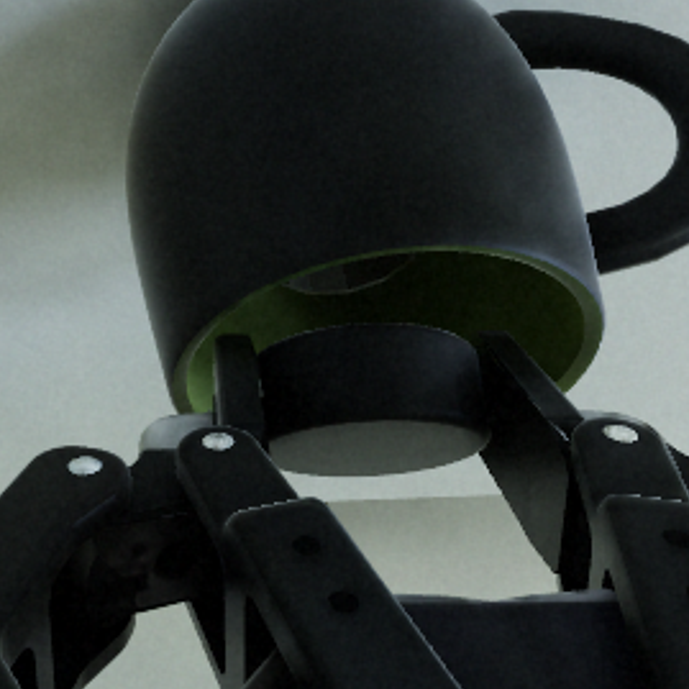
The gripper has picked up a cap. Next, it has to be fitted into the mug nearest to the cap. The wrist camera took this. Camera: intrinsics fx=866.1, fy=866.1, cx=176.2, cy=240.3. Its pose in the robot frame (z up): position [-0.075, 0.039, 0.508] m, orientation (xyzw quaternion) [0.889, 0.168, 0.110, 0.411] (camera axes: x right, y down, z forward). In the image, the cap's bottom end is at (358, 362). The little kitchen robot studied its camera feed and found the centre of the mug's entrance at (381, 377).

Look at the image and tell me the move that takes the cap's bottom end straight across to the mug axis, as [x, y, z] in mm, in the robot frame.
[14.2, -11.5, 0.0]

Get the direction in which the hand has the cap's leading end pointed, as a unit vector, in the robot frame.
[-0.03, 0.21, -0.98]

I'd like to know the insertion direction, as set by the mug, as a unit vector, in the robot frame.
[0.00, 0.00, -1.00]

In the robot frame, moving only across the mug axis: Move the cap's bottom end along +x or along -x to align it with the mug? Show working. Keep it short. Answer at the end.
Move right ≈ 3.7 mm, along [0.77, 0.63, 0.00]
Move to the far side ≈ 17.9 mm, along [0.63, -0.77, 0.00]
x: 3.7 × 0.77 + 17.9 × 0.63 = 14.1 mm
So: +x

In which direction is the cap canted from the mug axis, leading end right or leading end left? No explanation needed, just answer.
right

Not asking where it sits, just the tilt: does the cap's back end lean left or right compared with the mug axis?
left

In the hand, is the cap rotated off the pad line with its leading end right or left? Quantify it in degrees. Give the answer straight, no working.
0°

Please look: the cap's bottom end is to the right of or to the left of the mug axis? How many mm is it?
left, 3.7 mm

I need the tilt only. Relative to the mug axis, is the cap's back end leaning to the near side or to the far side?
far side

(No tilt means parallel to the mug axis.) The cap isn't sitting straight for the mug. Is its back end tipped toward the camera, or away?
Away

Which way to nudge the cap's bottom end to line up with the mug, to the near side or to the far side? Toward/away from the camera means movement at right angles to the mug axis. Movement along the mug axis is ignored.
far side

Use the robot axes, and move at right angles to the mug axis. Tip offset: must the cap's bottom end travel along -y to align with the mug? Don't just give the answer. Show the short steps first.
Move right ≈ 3.7 mm, along [0.77, 0.63, 0.00]
Move to the far side ≈ 17.9 mm, along [0.63, -0.77, 0.00]
y: 3.7 × 0.63 + 17.9 × -0.77 = -11.5 mm
So: yes
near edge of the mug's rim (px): (356, 261)
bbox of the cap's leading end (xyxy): [247, 319, 475, 397]
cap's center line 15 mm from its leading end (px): (367, 440)
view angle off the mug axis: 61°
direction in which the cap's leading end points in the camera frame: [0.00, -0.88, 0.47]
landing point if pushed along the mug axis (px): (352, 336)
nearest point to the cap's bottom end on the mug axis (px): (387, 402)
